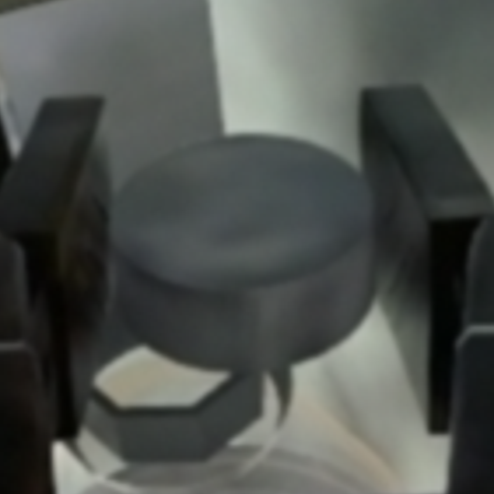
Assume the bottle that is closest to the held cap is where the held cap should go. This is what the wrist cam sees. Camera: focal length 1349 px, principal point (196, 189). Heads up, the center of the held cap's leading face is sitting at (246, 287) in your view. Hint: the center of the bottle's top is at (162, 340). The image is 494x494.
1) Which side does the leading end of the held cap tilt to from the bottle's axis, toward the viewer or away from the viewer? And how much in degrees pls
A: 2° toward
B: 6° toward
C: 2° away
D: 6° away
B
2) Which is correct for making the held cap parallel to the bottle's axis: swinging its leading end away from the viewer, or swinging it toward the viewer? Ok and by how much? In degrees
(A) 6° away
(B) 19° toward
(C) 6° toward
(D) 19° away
A
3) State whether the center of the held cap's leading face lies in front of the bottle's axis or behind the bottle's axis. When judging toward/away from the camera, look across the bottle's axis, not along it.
behind
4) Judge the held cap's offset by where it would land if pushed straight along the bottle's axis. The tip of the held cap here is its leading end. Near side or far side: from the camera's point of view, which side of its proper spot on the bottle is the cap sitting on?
Far side
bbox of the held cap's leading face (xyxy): [119, 211, 376, 375]
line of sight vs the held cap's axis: 51°
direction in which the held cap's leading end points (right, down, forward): [0.09, 0.82, 0.57]
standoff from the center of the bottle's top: 3.5 mm
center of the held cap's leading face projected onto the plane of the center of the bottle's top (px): (249, 309)
